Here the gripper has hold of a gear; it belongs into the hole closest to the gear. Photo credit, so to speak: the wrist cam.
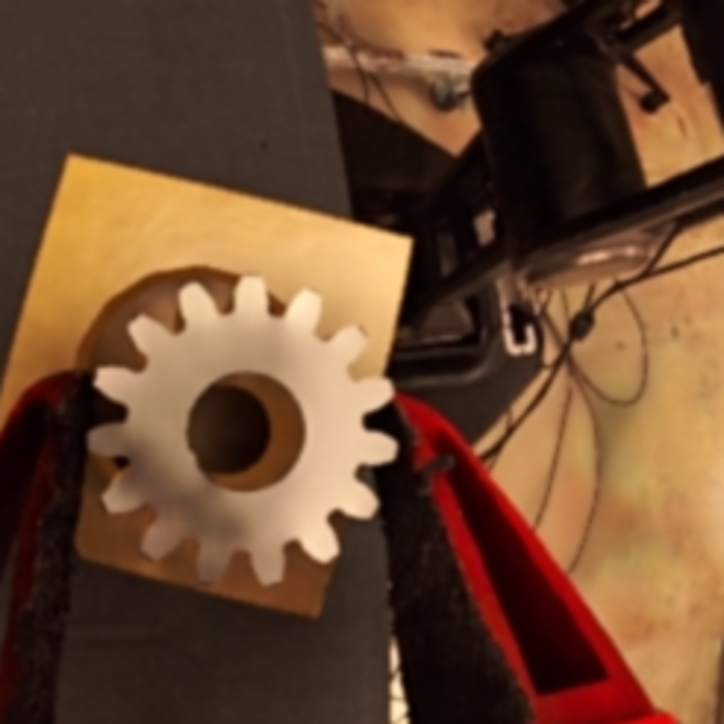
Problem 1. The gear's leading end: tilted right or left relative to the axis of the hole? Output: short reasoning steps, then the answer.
Leading end at (226, 430)
20 mm back along its center line: (241, 431)
If it were straight, that would be at (228, 438)
The difference has a component of 13.4 px right
At about 7.23 px/mm, that's 13.4 / 7.23 = 1.9 mm
Its rear end leans asin(1.9 / 20) = 5° that way, so its leading end points left
Final answer: left
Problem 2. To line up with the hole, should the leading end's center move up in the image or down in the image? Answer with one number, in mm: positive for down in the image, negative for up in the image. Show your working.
Leading end at (226, 430), hole at (194, 388)
Gap along the axis ≈ 5.4 mm
Pushed straight in, it lands at (225, 428)
Its miss has a component of 39.7 px down in the image
Scale that way ≈ 5.67 px/mm
Offset = 39.7 / 5.67 = 7.0 mm
Final answer: -7.0
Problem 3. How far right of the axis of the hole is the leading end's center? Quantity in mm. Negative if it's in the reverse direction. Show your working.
Leading end at (226, 430), hole at (194, 388)
Gap along the axis ≈ 5.4 mm
Pushed straight in, it lands at (225, 428)
Its miss has a component of 31.5 px right
Scale that way ≈ 5.69 px/mm
Offset = 31.5 / 5.69 = 5.5 mm
Final answer: 5.5
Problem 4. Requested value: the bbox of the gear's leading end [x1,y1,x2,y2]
[98, 305, 346, 553]
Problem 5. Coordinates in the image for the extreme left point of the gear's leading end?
(98, 429)
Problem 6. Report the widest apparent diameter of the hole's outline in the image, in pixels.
246 px
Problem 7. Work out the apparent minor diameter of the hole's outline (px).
244 px
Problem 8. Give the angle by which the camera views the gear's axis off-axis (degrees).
6 deg
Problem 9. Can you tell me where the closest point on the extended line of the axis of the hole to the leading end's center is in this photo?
(193, 388)
